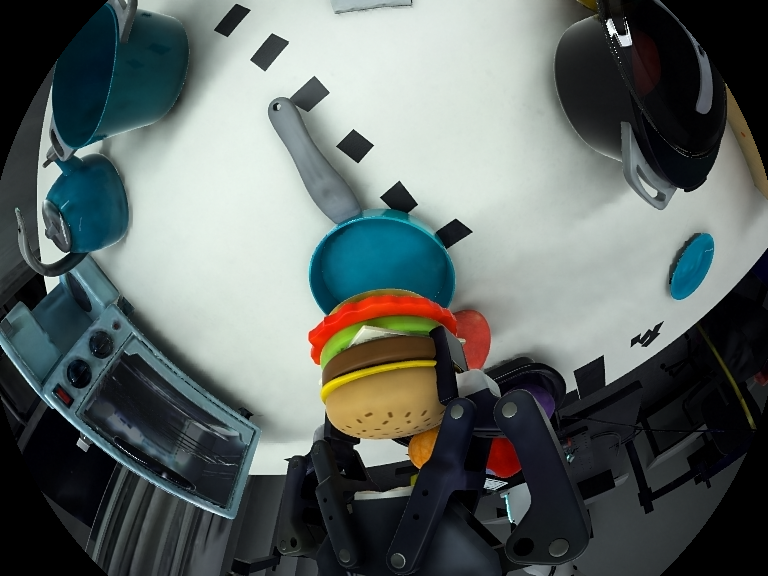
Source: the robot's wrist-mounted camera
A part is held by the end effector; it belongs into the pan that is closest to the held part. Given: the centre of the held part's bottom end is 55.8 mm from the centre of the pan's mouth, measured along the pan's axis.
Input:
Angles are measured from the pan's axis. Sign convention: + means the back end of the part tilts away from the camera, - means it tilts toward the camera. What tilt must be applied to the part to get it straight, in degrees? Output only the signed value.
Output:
-12

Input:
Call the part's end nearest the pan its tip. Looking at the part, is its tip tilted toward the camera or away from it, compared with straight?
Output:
toward

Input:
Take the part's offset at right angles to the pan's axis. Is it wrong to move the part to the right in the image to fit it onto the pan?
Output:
Yes

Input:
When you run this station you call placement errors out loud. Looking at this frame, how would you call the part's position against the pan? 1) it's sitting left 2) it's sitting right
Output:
2

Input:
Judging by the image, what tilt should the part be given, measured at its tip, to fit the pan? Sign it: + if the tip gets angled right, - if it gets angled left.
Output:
14°

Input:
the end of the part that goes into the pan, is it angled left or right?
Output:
left

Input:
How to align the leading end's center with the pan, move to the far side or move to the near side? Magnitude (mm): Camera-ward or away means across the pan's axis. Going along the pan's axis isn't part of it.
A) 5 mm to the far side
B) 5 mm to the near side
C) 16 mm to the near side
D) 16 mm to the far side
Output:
D

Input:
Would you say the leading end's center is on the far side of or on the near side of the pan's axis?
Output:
near side

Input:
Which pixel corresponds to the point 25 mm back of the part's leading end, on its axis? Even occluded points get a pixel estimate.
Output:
[387, 360]

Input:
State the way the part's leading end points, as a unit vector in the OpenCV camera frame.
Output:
[-0.15, -0.75, 0.65]

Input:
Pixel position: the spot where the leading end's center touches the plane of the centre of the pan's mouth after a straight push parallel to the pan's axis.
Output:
[386, 269]
